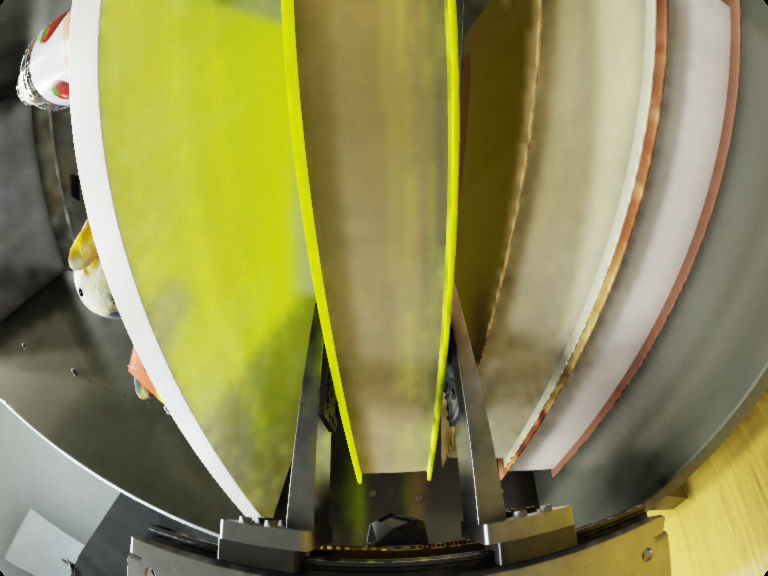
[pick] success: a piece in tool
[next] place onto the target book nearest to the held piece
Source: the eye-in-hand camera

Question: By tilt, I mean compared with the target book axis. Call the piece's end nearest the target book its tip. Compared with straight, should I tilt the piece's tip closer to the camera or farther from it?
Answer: Closer to the camera.
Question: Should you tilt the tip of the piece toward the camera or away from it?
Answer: toward
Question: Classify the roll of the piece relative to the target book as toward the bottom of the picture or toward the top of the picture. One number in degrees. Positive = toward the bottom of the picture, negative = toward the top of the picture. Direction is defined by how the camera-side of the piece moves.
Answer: -1
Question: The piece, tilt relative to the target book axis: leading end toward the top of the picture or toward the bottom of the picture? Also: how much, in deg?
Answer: up, 7 degrees
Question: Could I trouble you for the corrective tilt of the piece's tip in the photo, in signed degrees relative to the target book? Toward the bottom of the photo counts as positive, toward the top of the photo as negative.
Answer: +7°
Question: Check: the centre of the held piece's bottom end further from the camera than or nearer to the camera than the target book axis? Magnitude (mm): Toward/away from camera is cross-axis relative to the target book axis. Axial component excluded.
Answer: Can't tell exactly from this view: probably between 17.0 mm nearer and 2.0 mm nearer. I'd look again from closer, or from another side.
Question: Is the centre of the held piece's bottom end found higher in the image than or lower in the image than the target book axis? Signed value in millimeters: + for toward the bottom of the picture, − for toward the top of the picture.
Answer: -0.7
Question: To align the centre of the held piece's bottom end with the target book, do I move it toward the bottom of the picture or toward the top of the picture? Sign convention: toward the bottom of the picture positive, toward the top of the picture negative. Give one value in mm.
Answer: 0.7
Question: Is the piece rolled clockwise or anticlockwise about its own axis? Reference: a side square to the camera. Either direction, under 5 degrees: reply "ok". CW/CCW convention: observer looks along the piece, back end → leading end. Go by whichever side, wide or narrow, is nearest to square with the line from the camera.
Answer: clockwise
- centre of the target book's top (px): x=465, y=218
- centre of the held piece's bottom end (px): x=420, y=212
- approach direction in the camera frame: [0.99, 0.09, -0.07]
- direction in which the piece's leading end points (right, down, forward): [1.00, -0.05, -0.01]
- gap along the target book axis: 26.1 mm
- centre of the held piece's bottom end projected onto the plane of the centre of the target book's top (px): x=469, y=217
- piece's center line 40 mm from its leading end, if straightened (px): x=346, y=207
